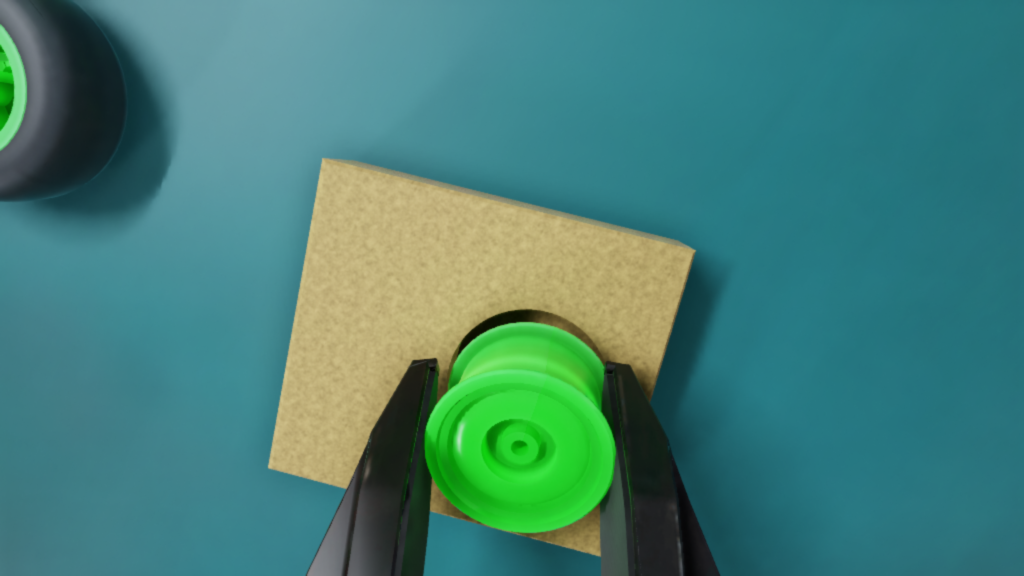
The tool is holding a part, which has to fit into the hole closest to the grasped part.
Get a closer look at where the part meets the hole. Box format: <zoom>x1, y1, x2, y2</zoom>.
<zoom>340, 240, 610, 510</zoom>
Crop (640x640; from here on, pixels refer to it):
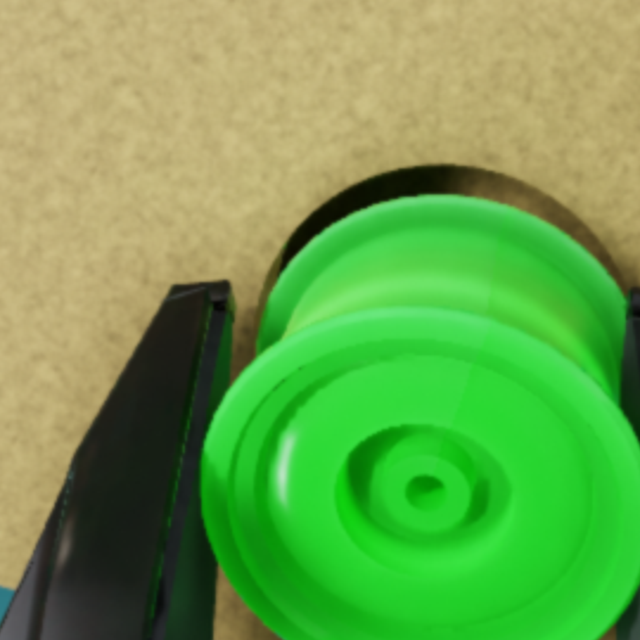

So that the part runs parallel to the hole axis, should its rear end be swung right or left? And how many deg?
1° right

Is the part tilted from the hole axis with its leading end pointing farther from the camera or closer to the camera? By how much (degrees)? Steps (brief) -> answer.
If it were straight, the part would be seen about 20° from end-on
It's seen about 31° from end-on
Its rear end leans 31 - 20 = 11° farther from the camera, so its leading end points closer to the camera
Answer: 11° closer

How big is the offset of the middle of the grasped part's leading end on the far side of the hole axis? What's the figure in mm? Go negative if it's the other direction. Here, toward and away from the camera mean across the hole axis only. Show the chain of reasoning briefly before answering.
Leading end at (449, 371), hole at (443, 353)
Gap along the axis ≈ 3.6 mm
Pushed straight in, it lands at (451, 357)
Its miss has a component of 2.6 px farther from the camera
Scale that way ≈ 10.65 px/mm
Offset = 2.6 / 10.65 = 0.2 mm
Answer: 0.2

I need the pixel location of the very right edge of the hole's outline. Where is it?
(636, 384)

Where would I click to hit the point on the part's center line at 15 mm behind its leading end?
(430, 470)

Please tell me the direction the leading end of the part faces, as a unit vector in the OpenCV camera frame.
[0.13, -0.35, 0.93]

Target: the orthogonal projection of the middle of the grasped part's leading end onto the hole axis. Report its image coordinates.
(441, 367)
